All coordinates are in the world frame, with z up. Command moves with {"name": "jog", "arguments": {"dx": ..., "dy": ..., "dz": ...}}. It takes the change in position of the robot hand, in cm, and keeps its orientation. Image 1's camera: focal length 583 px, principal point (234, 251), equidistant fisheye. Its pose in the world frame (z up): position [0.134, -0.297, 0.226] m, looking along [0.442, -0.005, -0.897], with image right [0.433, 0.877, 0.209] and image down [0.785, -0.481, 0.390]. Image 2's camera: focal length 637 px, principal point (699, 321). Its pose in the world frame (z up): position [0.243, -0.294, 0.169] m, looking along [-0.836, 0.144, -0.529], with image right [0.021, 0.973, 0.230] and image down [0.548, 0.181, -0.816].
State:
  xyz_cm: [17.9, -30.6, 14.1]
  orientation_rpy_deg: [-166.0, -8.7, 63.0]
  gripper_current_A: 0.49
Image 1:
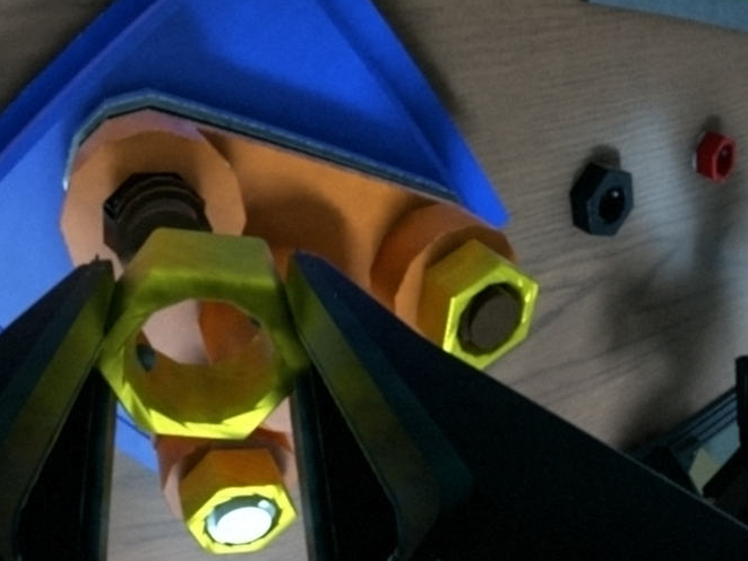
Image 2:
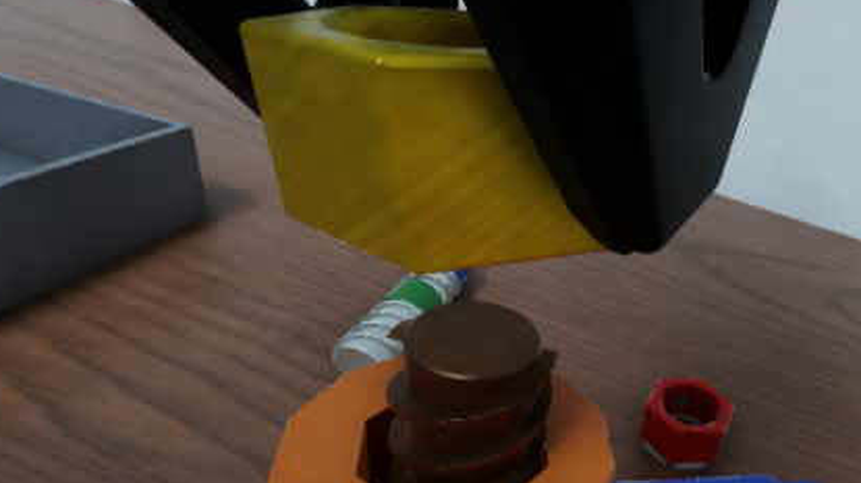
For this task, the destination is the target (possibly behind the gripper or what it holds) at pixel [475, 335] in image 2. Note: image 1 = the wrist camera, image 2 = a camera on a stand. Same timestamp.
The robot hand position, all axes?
[17.9, -30.6, 14.1]
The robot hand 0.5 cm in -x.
{"name": "jog", "arguments": {"dx": -0.5, "dy": 0.0, "dz": 0.0}}
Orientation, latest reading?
[-166.0, -8.7, 63.0]
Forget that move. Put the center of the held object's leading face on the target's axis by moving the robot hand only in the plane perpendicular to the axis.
{"name": "jog", "arguments": {"dx": -0.5, "dy": -0.2, "dz": 0.0}}
